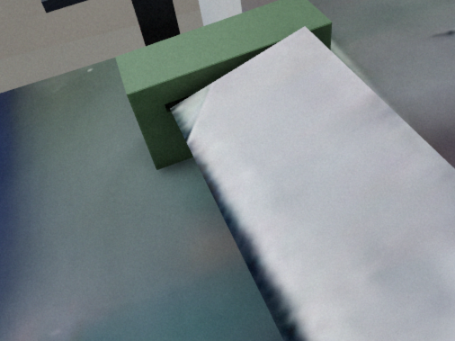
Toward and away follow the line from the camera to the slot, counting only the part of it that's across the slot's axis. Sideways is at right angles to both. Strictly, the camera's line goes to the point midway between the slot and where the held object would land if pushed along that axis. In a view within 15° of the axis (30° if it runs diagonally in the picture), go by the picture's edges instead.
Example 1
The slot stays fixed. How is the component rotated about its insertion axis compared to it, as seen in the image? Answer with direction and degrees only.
counterclockwise 14 degrees

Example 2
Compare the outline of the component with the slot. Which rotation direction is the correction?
Clockwise

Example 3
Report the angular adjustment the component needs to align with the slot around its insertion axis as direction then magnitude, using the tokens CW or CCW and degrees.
CW 14

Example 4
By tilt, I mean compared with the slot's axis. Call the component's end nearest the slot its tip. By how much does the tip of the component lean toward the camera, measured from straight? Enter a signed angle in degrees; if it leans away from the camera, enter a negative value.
4°

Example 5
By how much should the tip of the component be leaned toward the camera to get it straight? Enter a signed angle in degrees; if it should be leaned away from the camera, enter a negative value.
-4°

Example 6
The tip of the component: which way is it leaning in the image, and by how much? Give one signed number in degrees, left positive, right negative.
2°

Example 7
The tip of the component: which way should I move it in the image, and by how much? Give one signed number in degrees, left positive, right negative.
-2°

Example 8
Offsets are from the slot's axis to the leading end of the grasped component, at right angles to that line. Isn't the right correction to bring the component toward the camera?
No

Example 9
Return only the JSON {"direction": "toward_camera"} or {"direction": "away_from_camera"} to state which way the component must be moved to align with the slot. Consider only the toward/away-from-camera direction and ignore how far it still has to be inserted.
{"direction": "away_from_camera"}
